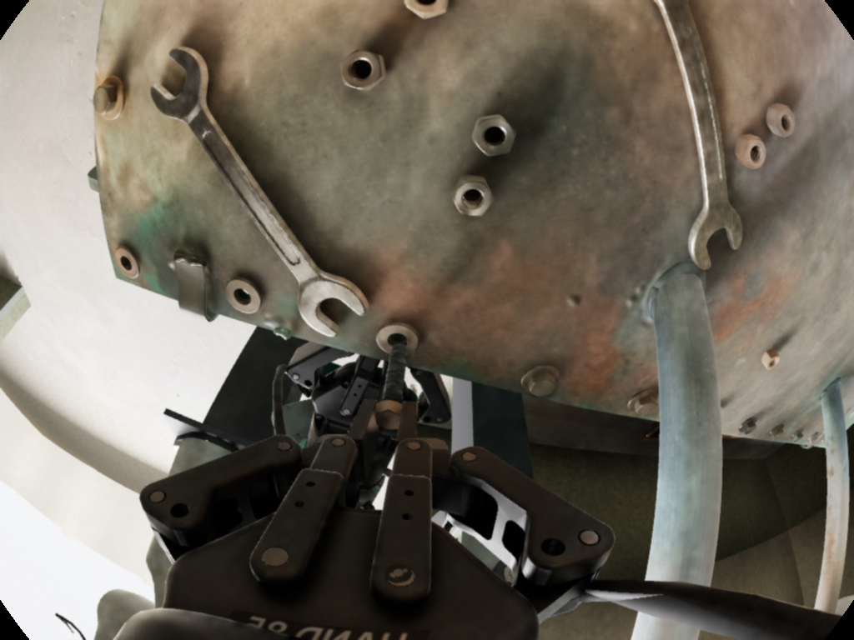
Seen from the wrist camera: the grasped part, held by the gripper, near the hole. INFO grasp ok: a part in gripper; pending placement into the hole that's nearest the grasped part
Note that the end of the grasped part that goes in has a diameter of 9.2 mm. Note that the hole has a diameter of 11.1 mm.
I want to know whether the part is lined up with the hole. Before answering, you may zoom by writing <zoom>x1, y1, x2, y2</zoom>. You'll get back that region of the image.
<zoom>340, 300, 440, 400</zoom>
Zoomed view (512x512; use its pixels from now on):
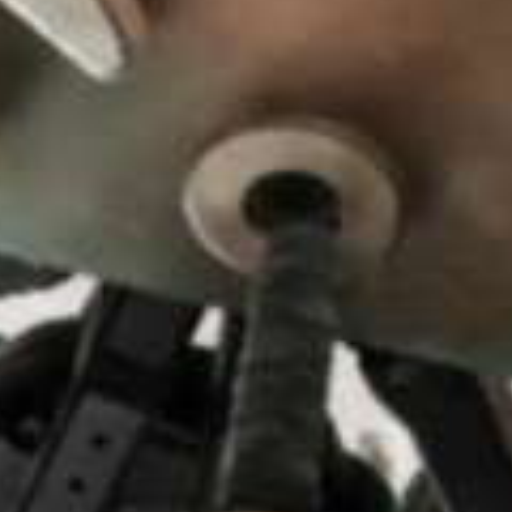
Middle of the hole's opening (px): x=293, y=208
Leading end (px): x=303, y=248
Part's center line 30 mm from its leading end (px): x=271, y=473
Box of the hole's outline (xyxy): [241, 168, 346, 247]
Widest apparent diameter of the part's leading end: 87 px
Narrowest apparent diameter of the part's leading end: 60 px
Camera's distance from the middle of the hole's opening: 18.9 cm
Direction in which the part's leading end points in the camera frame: [0.05, -0.64, 0.77]
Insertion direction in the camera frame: [0.06, -0.63, 0.78]
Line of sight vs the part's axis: 45°
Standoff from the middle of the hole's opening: 3 mm
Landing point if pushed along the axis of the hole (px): x=307, y=230
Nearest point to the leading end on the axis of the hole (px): x=290, y=226
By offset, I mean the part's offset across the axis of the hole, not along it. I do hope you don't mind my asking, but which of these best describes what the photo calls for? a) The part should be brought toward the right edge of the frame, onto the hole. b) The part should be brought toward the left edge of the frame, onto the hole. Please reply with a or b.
b
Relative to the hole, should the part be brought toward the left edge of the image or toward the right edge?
It should be brought toward the left edge.
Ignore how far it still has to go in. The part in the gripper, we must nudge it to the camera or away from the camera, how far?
To the camera, 3 mm.
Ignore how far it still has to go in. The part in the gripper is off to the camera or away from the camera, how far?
Away from the camera, 3 mm.
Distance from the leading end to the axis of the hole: 3 mm
